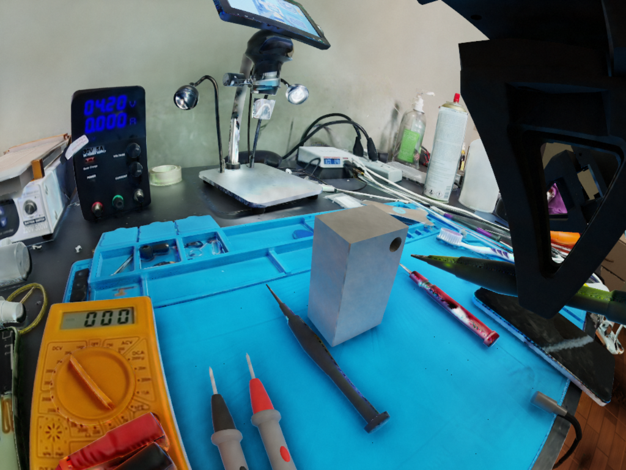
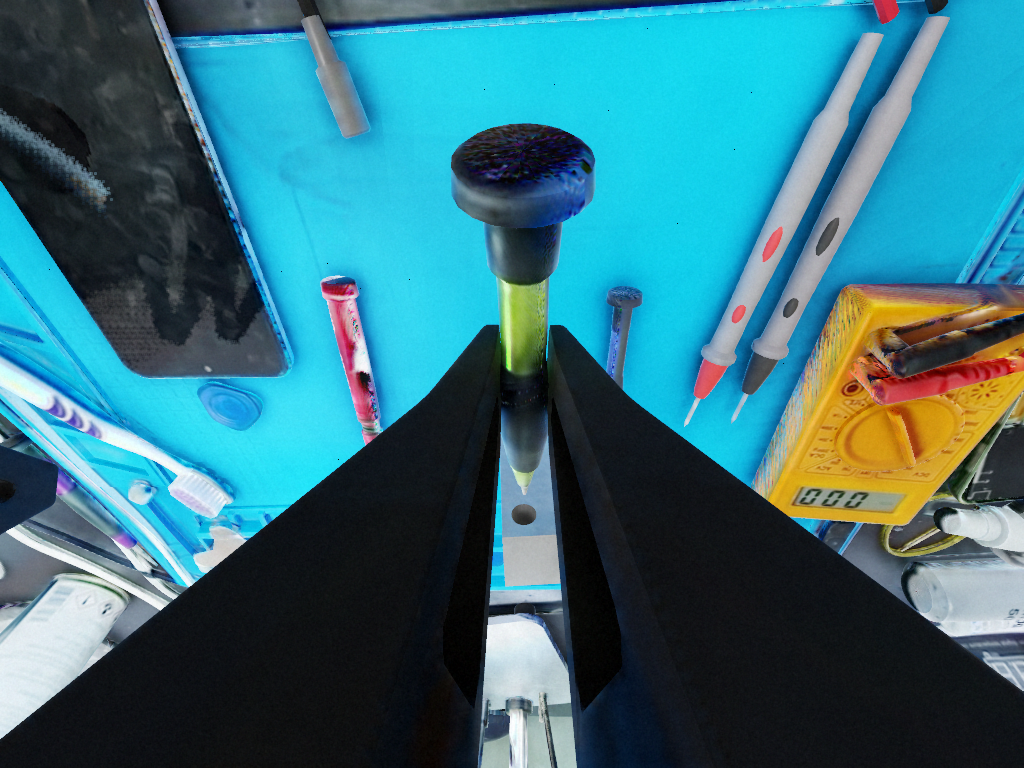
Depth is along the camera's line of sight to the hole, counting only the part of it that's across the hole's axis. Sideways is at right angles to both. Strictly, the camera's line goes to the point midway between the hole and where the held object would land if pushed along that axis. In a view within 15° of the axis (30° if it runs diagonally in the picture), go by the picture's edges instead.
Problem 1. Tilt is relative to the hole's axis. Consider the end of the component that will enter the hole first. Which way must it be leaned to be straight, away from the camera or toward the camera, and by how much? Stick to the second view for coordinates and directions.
Toward the camera, 19.6°
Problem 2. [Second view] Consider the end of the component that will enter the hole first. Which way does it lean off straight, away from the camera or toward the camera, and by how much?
Away from the camera, 19.6°
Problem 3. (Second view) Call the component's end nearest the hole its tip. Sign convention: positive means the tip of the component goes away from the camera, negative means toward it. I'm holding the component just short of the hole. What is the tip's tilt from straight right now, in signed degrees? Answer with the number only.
19.6
